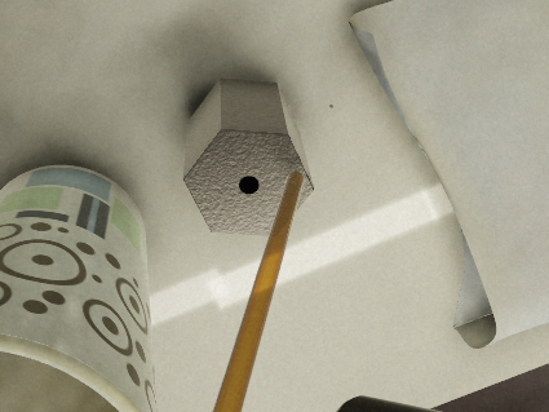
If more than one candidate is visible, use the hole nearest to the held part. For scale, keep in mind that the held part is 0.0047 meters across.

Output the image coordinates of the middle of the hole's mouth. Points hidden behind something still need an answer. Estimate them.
(249, 185)

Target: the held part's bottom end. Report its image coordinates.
(296, 177)

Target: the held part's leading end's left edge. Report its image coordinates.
(287, 178)

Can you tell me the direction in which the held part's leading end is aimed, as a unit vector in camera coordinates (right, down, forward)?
[0.20, -0.33, 0.92]

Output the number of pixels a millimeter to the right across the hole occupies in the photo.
3.5

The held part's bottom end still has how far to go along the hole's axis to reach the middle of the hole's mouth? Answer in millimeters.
4 mm

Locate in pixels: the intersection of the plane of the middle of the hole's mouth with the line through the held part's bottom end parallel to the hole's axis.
(294, 172)

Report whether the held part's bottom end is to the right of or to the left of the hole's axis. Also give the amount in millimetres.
14 mm right

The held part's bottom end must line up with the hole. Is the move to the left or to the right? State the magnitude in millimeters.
14 mm left

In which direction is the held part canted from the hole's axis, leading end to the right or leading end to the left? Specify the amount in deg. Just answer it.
12.2 deg right

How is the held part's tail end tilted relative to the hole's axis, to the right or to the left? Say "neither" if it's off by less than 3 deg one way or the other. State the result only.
left

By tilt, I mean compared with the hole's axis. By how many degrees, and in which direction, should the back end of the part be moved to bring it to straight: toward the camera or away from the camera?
2.3°, away from the camera

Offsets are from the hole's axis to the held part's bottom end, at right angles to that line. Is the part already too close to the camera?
Yes

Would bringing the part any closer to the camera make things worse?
Yes
